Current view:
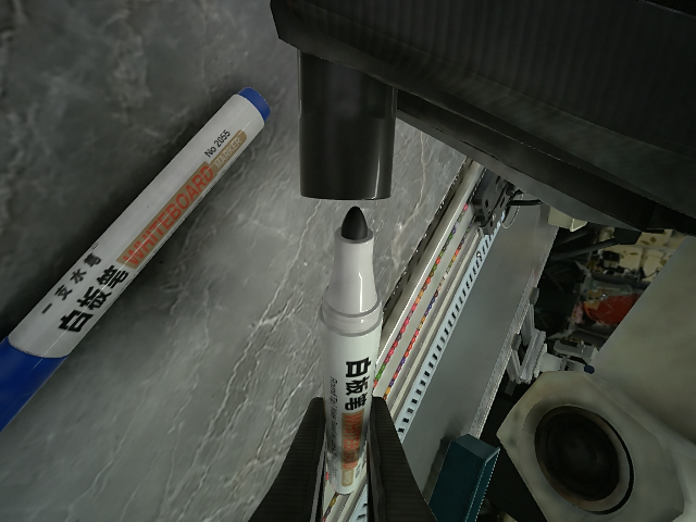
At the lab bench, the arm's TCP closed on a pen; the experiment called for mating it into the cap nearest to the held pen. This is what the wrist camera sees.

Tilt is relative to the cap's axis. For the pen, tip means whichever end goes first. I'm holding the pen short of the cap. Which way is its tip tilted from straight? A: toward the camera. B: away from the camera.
A
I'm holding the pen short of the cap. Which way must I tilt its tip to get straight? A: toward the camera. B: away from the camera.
B
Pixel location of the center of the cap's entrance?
(345, 195)
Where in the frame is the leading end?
(355, 206)
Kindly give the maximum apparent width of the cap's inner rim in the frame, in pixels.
78 px
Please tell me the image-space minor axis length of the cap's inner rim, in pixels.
7 px
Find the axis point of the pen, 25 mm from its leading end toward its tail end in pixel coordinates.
(350, 315)
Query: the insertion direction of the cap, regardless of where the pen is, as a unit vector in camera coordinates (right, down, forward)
[0.02, -0.95, -0.32]
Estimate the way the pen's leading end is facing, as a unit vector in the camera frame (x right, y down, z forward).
[0.02, -0.82, -0.58]
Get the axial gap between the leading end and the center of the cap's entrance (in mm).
1.6 mm
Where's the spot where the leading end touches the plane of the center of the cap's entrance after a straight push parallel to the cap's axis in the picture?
(355, 196)
